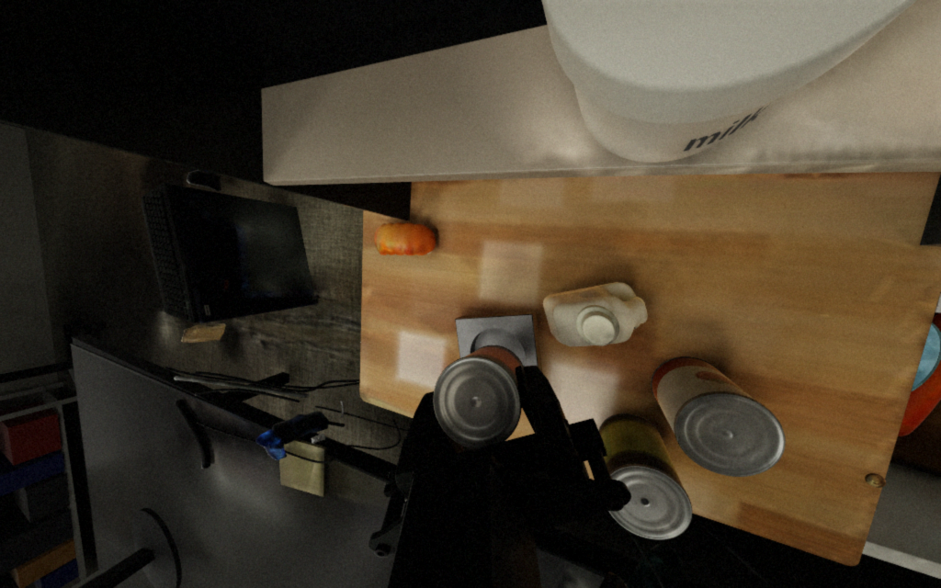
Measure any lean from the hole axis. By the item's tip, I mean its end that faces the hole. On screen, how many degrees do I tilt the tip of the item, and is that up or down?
10.9°, up
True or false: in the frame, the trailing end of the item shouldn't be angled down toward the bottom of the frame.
False
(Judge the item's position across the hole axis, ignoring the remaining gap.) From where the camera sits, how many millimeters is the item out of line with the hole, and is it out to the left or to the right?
9 mm, to the right
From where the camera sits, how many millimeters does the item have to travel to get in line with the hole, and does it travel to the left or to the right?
9 mm, to the left
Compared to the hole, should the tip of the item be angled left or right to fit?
Right.
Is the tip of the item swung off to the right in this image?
No.
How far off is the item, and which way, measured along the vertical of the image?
2 mm toward the bottom
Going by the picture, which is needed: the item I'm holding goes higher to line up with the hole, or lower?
higher
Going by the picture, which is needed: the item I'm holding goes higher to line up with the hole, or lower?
higher
